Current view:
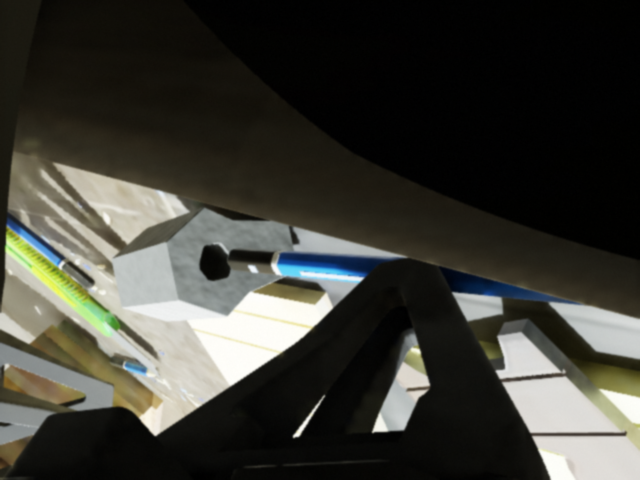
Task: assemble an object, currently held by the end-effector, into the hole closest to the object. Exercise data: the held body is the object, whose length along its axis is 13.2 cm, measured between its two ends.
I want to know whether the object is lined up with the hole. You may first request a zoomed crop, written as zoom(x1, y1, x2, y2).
zoom(190, 180, 310, 300)
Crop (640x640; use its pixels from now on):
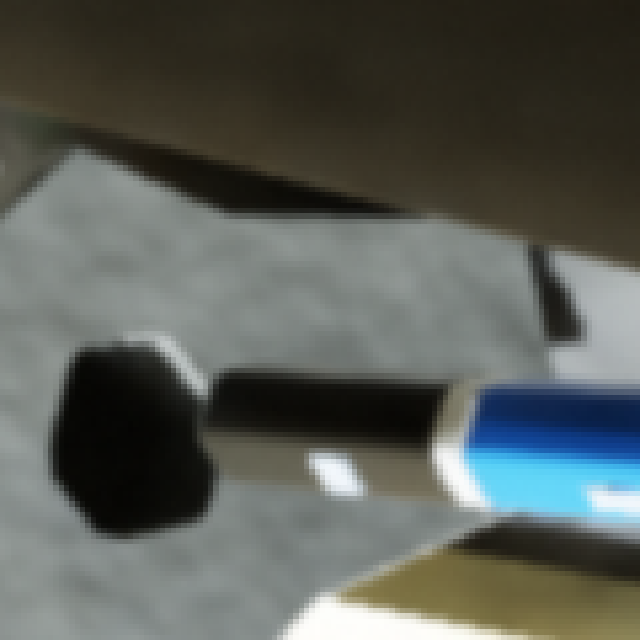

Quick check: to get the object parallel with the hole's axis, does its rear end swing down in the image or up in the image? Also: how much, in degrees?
Up, 10 degrees

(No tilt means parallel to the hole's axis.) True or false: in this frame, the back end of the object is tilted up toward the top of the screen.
False

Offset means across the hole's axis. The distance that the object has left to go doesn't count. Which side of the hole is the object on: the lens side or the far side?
the far side

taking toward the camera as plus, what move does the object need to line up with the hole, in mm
+2 mm

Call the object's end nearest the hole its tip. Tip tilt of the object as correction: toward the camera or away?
As correction, the tip should be tilted 6° away from the camera.

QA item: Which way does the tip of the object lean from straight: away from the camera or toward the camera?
The tip leans 6° toward the camera.

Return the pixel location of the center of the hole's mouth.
[138, 437]

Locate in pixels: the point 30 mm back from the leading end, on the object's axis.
[566, 446]

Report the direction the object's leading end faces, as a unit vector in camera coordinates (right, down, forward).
[-0.73, -0.03, 0.68]

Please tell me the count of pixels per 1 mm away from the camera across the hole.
13.5

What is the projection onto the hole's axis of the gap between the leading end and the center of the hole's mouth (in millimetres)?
9 mm

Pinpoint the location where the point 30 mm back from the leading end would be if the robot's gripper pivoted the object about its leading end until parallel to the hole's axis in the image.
[508, 362]

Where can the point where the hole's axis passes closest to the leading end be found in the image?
[210, 422]

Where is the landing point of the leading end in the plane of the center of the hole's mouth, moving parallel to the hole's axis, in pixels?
[161, 435]
